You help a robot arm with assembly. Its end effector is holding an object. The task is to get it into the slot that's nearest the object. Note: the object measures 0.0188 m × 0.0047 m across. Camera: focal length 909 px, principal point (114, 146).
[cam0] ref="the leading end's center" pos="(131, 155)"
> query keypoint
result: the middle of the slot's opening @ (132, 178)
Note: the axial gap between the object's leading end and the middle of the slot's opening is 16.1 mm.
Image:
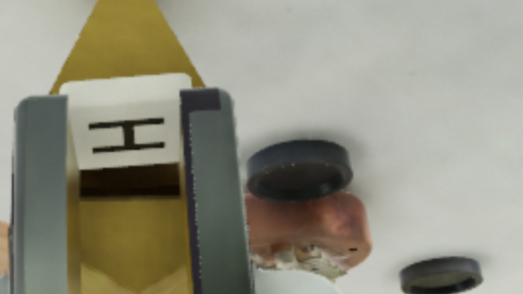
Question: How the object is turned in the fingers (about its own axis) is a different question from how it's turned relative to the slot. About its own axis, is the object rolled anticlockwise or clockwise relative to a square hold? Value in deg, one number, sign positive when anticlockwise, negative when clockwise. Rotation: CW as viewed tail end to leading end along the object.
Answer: +2
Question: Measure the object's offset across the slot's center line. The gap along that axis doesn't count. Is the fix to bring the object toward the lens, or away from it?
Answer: Away from the lens, 4 mm.
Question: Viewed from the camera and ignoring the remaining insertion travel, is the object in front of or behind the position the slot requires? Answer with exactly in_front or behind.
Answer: in_front
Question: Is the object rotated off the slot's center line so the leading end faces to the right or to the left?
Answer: right
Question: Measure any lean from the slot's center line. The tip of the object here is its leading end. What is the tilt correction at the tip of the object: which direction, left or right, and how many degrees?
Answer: Left, 5°
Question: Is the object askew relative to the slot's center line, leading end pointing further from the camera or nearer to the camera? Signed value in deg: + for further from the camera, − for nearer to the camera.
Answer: -3
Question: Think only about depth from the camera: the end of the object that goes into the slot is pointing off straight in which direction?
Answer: Toward the camera
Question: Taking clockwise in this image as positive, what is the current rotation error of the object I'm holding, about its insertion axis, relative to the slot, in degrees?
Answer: -2°
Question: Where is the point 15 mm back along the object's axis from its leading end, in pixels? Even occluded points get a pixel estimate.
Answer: (126, 103)
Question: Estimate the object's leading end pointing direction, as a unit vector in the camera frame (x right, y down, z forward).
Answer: [0.06, 0.50, 0.86]
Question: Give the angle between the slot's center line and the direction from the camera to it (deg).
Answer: 25°
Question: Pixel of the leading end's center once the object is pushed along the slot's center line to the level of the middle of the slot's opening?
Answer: (127, 196)
